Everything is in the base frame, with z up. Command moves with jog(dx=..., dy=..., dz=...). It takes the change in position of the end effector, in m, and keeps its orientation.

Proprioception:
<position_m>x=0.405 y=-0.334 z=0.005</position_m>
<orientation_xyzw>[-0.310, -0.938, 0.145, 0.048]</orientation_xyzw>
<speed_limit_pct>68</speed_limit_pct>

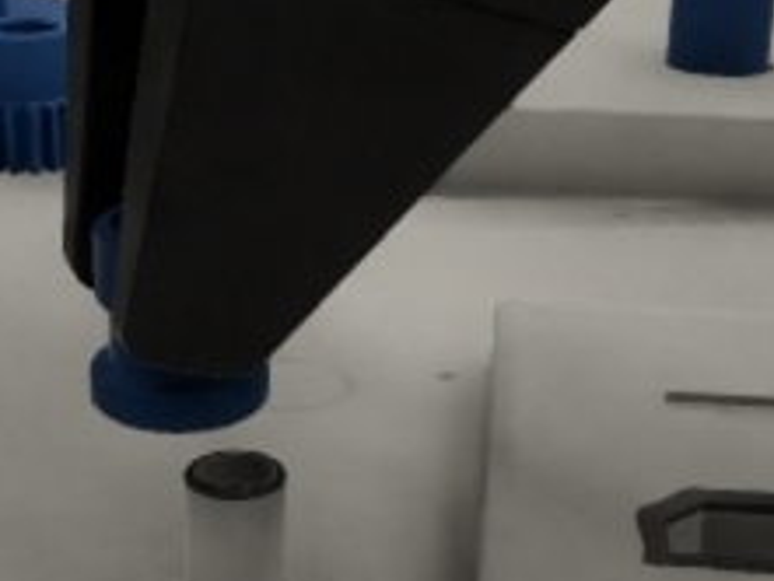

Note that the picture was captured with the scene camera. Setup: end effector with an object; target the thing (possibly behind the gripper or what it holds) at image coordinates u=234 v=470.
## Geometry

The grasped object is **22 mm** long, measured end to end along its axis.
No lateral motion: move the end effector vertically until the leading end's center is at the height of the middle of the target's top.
jog(dx=0.000, dy=0.000, dz=-0.006)
